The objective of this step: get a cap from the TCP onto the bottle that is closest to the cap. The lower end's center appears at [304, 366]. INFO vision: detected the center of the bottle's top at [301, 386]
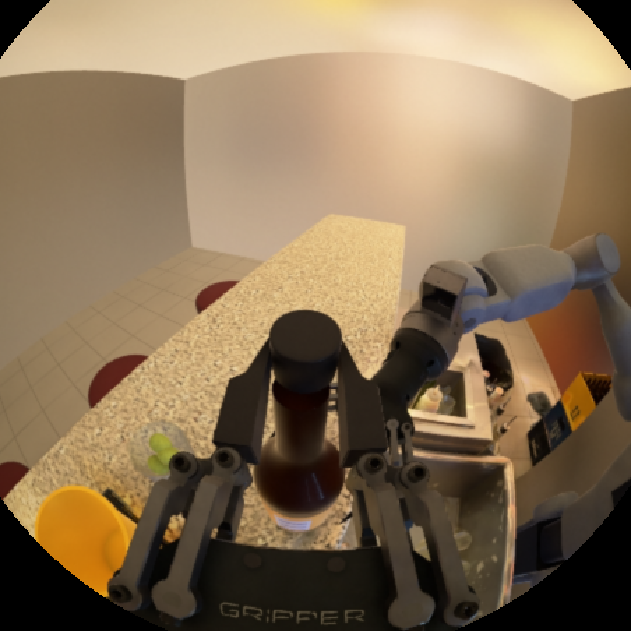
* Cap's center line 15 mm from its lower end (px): [305, 346]
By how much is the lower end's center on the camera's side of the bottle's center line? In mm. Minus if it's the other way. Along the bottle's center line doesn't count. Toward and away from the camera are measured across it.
-8.2
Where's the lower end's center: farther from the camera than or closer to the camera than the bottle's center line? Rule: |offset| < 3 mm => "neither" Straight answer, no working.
Farther
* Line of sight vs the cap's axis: 36°
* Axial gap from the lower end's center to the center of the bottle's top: 5.5 mm
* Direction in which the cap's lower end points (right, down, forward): [-0.04, 0.83, 0.56]
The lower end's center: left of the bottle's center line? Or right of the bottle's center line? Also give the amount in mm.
1.1 mm right
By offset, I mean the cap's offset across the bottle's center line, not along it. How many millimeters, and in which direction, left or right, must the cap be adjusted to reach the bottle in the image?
1.1 mm, left
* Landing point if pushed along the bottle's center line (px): [304, 373]
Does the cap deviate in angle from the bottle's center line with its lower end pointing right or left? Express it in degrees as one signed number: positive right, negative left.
0
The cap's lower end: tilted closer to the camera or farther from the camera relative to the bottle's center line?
Farther
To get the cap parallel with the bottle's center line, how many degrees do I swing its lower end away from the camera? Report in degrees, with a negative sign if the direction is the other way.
-7
